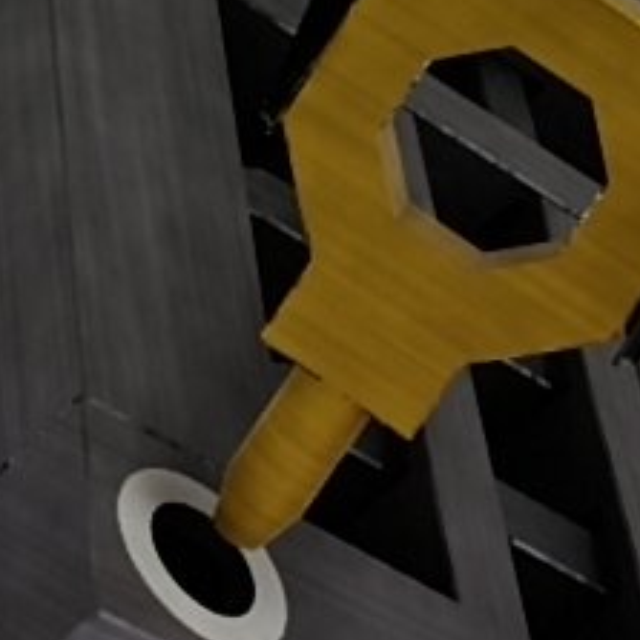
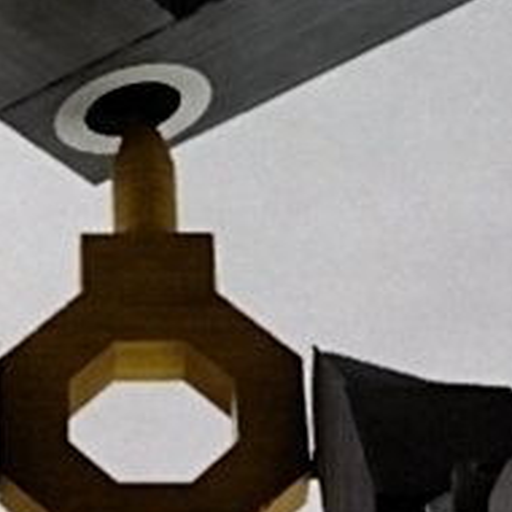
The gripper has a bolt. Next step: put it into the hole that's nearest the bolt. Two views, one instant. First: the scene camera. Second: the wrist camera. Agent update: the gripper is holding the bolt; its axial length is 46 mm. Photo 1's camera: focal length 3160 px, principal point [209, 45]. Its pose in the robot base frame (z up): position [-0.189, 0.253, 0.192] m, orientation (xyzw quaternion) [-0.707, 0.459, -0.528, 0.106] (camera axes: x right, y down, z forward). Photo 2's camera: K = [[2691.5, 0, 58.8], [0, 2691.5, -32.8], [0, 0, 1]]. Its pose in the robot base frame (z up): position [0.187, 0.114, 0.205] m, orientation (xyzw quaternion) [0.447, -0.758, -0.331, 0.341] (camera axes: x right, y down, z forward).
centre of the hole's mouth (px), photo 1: [203, 559]
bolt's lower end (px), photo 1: [234, 535]
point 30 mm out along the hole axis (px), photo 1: [507, 295]
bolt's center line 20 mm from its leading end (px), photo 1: [394, 302]
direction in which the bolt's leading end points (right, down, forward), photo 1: [-0.53, 0.81, 0.26]
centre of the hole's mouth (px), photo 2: [133, 109]
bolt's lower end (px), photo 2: [142, 135]
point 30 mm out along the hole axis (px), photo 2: [214, 395]
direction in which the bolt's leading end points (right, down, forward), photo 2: [0.00, -0.72, 0.69]
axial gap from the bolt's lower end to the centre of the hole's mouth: 3.0 mm
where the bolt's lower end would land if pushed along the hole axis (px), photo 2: [134, 108]
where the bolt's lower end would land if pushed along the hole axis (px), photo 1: [205, 560]
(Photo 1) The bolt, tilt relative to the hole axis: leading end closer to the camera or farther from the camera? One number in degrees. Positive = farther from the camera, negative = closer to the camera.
-8
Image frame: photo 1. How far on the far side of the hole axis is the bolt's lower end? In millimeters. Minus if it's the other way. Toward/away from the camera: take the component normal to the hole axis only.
+0.1
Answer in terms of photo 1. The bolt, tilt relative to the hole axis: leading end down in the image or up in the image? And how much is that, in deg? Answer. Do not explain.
14° down
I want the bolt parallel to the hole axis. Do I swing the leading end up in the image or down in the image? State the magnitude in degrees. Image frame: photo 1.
14° up
